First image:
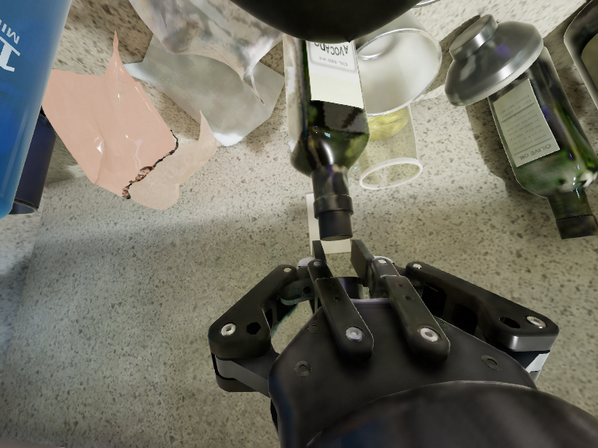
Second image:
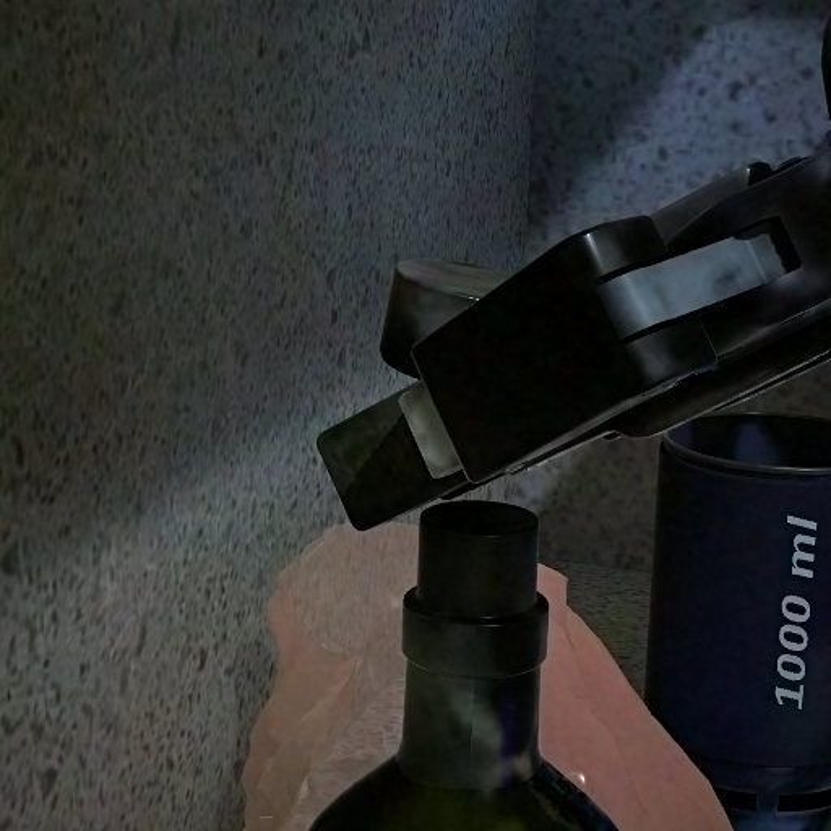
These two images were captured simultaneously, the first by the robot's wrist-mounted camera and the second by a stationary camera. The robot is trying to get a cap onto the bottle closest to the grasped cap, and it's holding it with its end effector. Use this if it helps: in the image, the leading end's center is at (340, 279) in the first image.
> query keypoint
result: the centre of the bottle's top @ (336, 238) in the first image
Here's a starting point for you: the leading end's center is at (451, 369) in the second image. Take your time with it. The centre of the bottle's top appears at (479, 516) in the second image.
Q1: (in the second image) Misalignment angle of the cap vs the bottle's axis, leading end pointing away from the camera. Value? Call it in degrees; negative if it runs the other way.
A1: 2
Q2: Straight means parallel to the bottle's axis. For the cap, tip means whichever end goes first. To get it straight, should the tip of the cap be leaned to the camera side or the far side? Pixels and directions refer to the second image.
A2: Lean it 2° to the camera side.
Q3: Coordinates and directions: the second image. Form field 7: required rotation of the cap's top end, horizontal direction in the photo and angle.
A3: Left, 9°
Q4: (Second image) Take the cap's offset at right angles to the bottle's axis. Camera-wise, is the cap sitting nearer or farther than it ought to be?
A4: farther
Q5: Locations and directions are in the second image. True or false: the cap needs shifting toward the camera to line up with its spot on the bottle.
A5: True
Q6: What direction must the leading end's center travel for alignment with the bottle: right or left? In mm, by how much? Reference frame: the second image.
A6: Right, 7 mm
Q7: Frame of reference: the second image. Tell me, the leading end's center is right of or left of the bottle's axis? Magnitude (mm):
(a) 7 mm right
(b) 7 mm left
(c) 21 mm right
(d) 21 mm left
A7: b
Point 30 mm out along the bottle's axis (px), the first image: (340, 279)
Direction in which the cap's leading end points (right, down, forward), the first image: [-0.02, -0.92, 0.39]
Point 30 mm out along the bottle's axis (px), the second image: (486, 373)
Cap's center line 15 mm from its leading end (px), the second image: (466, 298)
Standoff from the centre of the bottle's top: 30 mm
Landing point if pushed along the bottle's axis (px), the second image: (445, 511)
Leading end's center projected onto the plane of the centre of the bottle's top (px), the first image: (336, 239)
